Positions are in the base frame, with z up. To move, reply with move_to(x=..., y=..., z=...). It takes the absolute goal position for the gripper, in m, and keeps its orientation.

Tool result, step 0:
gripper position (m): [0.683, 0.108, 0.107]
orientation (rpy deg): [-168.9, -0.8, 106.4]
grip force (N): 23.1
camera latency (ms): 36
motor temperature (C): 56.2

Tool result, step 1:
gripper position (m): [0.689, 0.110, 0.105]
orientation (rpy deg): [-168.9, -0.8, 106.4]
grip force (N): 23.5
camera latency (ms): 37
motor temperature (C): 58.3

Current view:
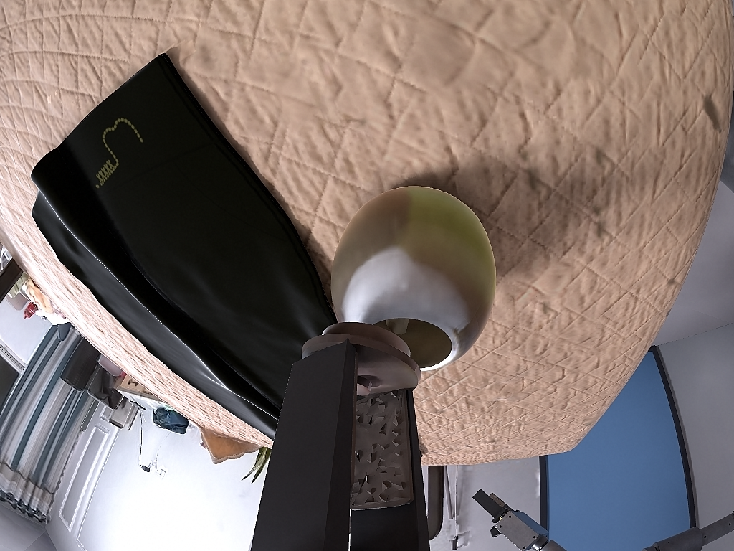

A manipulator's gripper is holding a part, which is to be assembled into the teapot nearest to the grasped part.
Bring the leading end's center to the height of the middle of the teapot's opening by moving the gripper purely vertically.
move_to(x=0.689, y=0.110, z=0.093)
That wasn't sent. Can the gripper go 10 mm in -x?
move_to(x=0.679, y=0.110, z=0.105)
